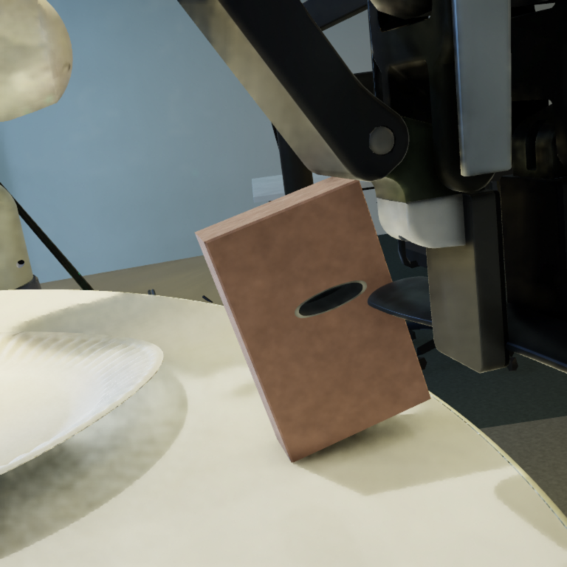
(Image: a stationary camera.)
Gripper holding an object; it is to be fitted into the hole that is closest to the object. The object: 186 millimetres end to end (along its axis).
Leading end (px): (385, 287)
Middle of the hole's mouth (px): (331, 298)
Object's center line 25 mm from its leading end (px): (421, 298)
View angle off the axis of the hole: 22 degrees
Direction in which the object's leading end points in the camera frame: [-0.27, -0.11, 0.96]
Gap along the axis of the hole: 1.74 cm
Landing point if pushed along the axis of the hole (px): (366, 276)
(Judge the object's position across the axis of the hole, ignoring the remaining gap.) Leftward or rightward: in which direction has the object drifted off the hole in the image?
Rightward
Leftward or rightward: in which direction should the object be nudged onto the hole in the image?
Leftward
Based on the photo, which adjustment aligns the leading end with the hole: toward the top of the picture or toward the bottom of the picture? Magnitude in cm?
0.67 cm down
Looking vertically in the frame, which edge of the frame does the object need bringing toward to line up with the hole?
The bottom edge
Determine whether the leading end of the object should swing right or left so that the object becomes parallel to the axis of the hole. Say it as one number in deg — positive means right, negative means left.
2
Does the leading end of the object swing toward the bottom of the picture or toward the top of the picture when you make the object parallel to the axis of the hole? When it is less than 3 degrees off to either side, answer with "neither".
Up
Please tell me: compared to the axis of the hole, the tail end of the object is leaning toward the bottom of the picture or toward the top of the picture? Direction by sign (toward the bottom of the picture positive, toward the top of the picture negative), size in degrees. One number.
-5
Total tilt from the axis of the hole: 6 degrees
